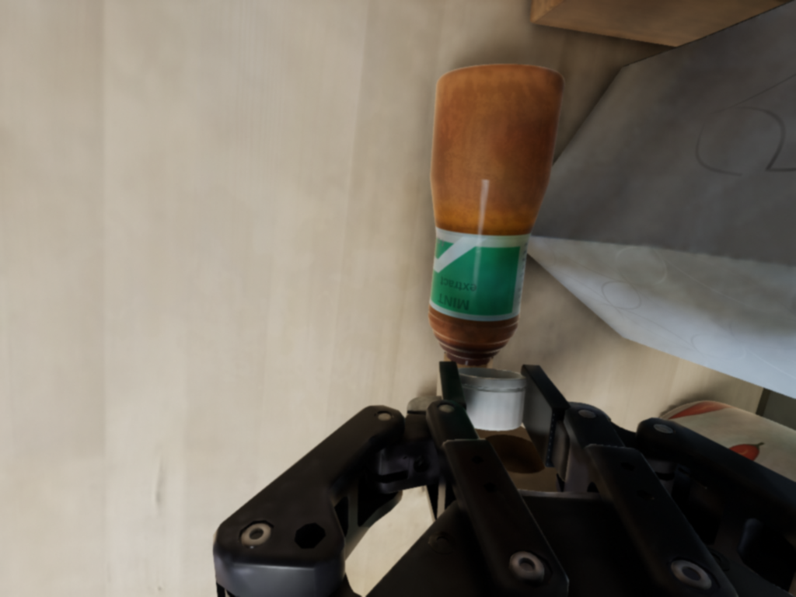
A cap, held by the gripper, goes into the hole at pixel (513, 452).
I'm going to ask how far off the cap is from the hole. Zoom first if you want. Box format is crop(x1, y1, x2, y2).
crop(340, 327, 610, 597)
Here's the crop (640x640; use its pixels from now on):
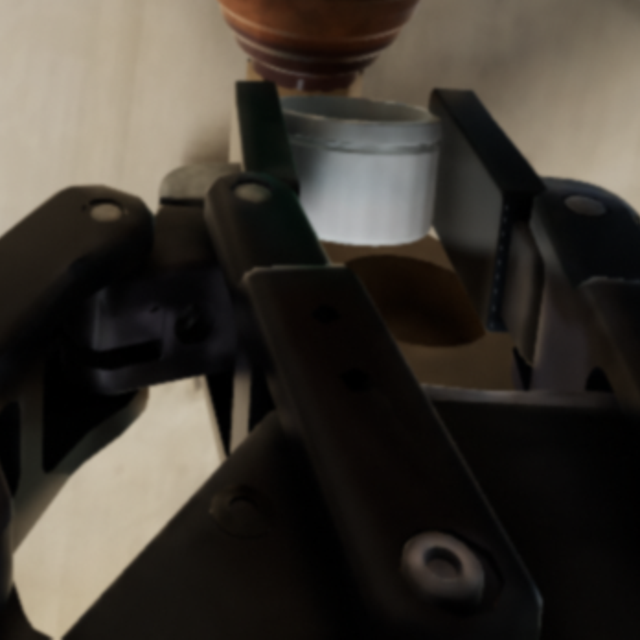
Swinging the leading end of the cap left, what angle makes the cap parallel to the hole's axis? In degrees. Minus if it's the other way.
+4
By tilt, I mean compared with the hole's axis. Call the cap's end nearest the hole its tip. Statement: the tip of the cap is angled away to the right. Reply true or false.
true
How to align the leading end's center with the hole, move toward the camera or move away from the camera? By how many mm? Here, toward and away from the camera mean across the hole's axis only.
Away, 19.9 mm
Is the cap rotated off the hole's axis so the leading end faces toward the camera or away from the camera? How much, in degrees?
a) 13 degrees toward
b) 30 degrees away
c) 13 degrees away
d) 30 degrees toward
a
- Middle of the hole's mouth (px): x=410, y=297
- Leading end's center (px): x=345, y=224
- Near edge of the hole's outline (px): x=407, y=343
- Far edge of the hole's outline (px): x=412, y=257
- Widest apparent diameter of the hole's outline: 169 px
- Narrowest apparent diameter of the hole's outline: 84 px
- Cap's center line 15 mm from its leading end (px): x=349, y=135
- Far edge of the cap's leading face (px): x=352, y=205
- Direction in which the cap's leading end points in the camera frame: [-0.05, 1.00, -0.03]
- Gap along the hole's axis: 22.7 mm
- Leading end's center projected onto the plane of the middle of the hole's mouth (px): x=333, y=343
